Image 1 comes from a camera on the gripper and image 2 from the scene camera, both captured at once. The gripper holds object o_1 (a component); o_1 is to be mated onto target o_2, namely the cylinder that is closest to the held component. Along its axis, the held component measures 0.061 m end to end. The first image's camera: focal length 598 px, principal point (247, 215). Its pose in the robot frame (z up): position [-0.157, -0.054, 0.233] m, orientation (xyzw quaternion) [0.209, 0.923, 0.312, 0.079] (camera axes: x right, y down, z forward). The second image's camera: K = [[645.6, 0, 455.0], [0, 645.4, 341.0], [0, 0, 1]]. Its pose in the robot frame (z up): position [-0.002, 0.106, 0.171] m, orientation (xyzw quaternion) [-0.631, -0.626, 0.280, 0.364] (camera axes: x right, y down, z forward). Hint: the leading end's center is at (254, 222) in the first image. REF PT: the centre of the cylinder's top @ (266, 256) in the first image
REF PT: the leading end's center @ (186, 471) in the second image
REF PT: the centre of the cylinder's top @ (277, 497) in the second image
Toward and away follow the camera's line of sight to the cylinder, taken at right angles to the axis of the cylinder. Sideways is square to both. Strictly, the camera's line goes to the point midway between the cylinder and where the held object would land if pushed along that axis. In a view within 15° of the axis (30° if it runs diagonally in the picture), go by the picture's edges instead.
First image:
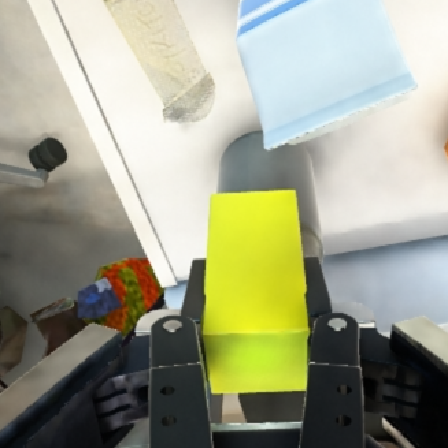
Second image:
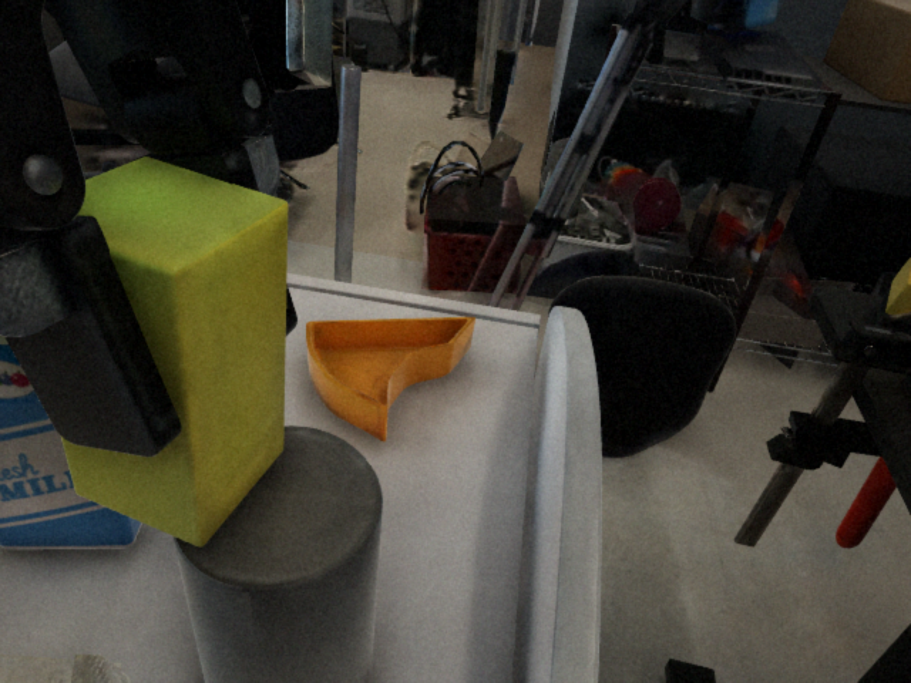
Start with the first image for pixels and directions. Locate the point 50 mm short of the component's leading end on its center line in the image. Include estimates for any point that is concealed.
(257, 333)
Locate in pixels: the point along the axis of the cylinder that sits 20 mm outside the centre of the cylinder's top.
(267, 294)
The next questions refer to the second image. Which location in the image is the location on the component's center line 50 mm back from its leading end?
(164, 265)
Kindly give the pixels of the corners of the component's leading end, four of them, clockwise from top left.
(73, 495), (174, 406), (285, 450), (202, 550)
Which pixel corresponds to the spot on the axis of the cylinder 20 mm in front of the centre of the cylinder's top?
(272, 428)
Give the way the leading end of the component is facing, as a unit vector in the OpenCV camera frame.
[-0.17, 0.80, 0.58]
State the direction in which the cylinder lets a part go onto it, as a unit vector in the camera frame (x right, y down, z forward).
[-0.10, 0.81, 0.58]
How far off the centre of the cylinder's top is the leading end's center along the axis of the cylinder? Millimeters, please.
2.8 mm
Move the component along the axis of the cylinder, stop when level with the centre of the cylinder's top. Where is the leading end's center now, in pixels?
(188, 480)
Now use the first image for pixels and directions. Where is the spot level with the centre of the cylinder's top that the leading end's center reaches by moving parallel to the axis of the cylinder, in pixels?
(255, 217)
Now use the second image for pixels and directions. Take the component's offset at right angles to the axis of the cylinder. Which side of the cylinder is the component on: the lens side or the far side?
the far side
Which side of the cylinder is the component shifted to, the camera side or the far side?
The far side, 9.8 mm.
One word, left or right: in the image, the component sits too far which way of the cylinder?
left
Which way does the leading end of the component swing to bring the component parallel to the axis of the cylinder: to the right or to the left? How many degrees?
right, 3.3°
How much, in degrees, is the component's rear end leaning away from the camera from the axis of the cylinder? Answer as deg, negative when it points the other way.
-1.5
